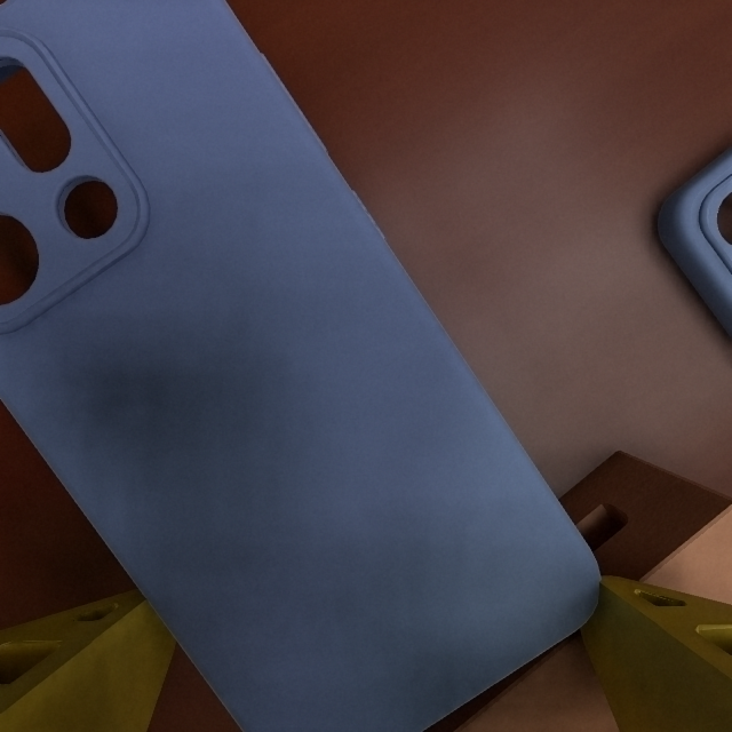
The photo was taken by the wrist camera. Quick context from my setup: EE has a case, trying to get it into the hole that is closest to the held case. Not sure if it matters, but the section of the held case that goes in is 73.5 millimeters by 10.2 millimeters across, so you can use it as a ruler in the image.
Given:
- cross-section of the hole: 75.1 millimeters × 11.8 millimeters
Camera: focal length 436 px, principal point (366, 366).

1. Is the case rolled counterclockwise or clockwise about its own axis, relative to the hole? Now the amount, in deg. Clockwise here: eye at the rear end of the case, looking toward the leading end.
1° clockwise

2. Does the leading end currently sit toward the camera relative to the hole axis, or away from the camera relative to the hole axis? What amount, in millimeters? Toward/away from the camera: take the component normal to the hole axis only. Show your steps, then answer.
Leading end at (457, 691), hole at (505, 602)
Gap along the axis ≈ 10.7 mm
Pushed straight in, it lands at (491, 729)
Its miss has a component of 72.4 px toward the camera
Scale that way ≈ 3.36 px/mm
Offset = 72.4 / 3.36 = 21.5 mm
Final answer: 21.5 mm toward
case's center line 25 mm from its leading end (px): (386, 589)
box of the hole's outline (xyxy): [390, 500, 633, 714]
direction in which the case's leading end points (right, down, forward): [0.56, 0.83, 0.05]
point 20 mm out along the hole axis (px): (456, 545)
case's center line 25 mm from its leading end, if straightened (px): (375, 599)
